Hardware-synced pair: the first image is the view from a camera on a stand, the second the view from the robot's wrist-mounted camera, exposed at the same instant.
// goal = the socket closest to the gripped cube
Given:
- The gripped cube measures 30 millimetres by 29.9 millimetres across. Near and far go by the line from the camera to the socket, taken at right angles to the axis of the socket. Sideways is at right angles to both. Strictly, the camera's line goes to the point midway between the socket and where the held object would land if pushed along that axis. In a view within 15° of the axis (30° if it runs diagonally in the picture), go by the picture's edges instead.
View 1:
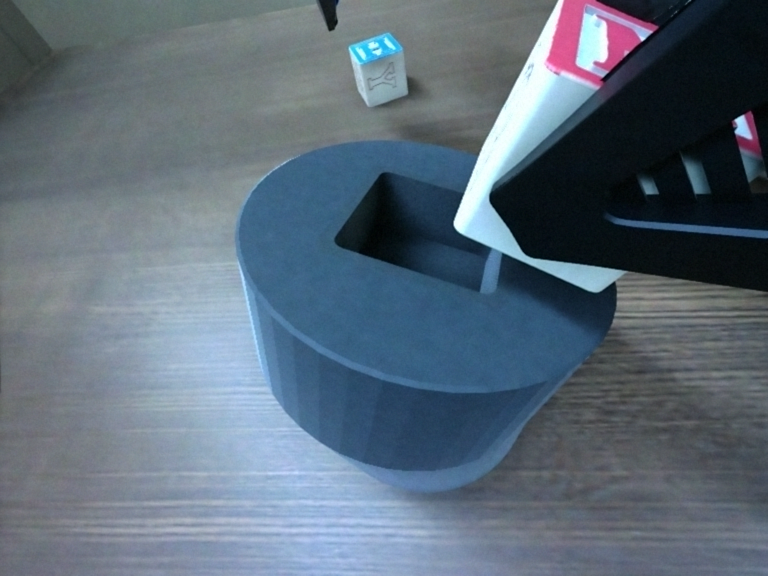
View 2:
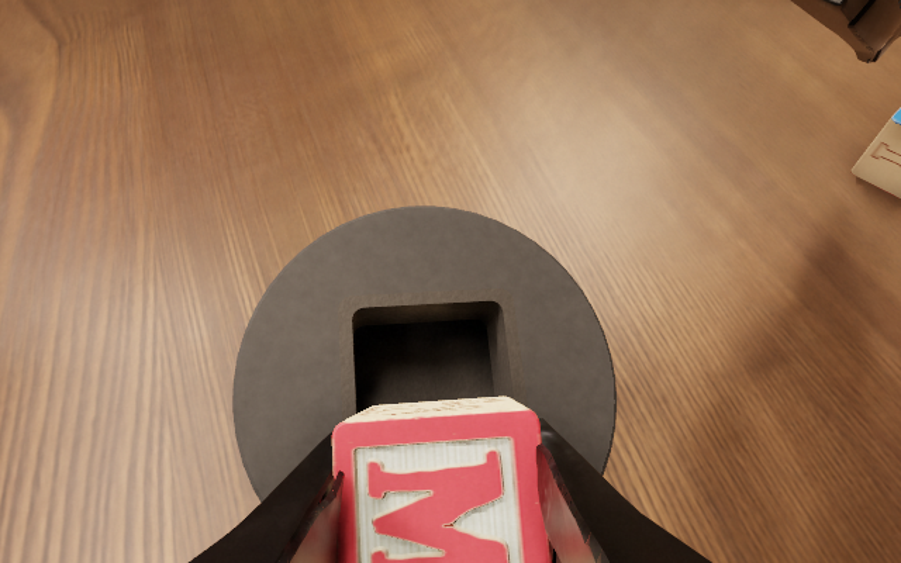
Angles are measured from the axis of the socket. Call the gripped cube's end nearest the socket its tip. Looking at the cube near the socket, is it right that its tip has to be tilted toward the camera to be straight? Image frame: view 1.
Yes

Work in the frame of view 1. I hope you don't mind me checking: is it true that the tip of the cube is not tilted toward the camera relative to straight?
Yes

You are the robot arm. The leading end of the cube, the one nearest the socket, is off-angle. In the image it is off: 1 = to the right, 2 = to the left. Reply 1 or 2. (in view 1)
2

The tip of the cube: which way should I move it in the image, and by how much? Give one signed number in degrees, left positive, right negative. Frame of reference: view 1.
-8.8°

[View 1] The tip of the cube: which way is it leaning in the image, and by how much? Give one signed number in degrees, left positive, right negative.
8.8°

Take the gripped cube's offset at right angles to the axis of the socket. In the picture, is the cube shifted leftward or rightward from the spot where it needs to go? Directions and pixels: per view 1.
It's shifted rightward.

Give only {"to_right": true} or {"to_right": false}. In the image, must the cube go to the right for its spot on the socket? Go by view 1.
{"to_right": false}

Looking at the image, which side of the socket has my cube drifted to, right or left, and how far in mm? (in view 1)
Right, 20.6 mm
